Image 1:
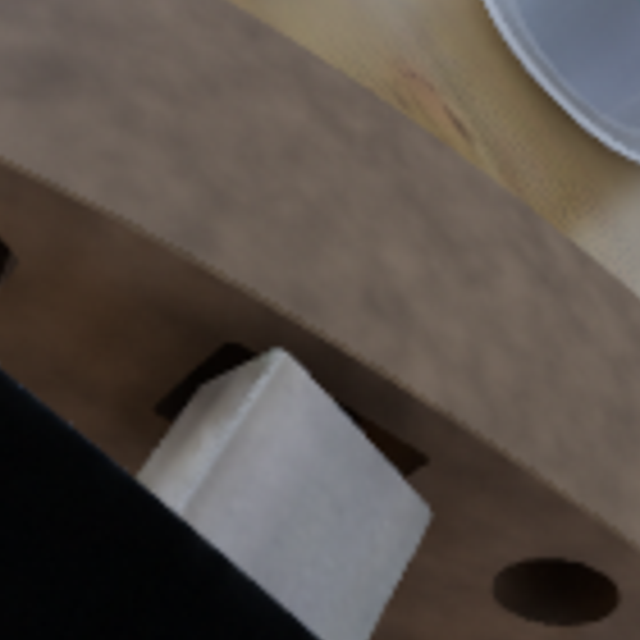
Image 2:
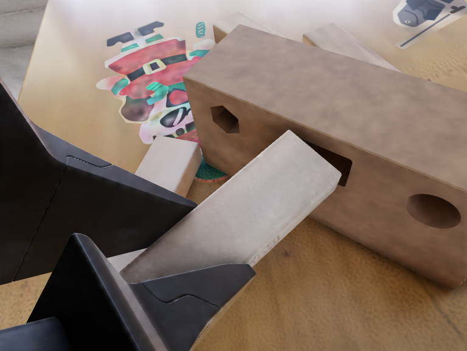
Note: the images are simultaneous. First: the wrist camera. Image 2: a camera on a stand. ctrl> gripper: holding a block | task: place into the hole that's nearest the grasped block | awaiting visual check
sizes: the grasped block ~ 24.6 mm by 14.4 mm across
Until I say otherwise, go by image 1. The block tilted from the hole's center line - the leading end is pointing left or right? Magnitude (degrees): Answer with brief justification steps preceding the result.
Leading end at (317,448)
10 mm back along its center line: (275,516)
If it were straight, that would be at (301,527)
The difference has a component of 27.8 px left
At about 10.06 px/mm, that's 27.8 / 10.06 = 2.8 mm
Its rear end leans asin(2.8 / 10) = 16° that way, so its leading end points right
So: 16° right
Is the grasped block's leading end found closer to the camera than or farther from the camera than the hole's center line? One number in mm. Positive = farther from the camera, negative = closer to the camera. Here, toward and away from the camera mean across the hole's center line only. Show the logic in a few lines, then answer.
Image 1: leading end at (317,448), hole at (291,433)
Image 2: leading end at (312,160), hole at (315,159)
Let g be the gap along the axis, d the offset away from image 1's camera, and s the offset to the right in image 1
s ≈ 3.0 mm
In image 1 it looks 1.0 mm out along the axis: 0.8 g + 0.6 d - 0.01 s = 1.0
In image 2 it looks -0.9 mm across the axis (right is positive): 0.71 d + 0.7 s = -0.9
Solving: g = 4.5 mm, d = -4.2 mm
So: -4.2
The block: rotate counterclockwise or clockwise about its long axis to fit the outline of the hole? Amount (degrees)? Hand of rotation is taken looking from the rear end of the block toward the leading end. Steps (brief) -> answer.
Across its leading end, its midline runs from (237,366) to (389,526)
Matched to the hole, that would run from (228,371) to (399,523)
So it's rolled about 8° clockwise
So: 8° counterclockwise
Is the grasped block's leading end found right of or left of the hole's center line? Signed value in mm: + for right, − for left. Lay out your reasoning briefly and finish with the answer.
Leading end at (317,448), hole at (291,433)
Gap along the axis ≈ 4.4 mm
Pushed straight in, it lands at (323,416)
Its miss has a component of 28.2 px right
Scale that way ≈ 9.33 px/mm
Offset = 28.2 / 9.33 = 3.0 mm
So: 3.0
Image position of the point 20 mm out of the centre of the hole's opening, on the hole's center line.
(258,588)
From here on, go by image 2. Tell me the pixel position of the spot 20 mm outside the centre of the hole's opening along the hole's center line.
(288,198)
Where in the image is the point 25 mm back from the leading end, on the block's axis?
(261,204)
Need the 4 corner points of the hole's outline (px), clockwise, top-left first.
(284,131), (353,160), (345,187), (283,159)
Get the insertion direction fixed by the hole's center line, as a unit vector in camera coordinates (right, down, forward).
[0.57, -0.69, 0.44]
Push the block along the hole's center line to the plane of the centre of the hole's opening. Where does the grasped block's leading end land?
(317,151)
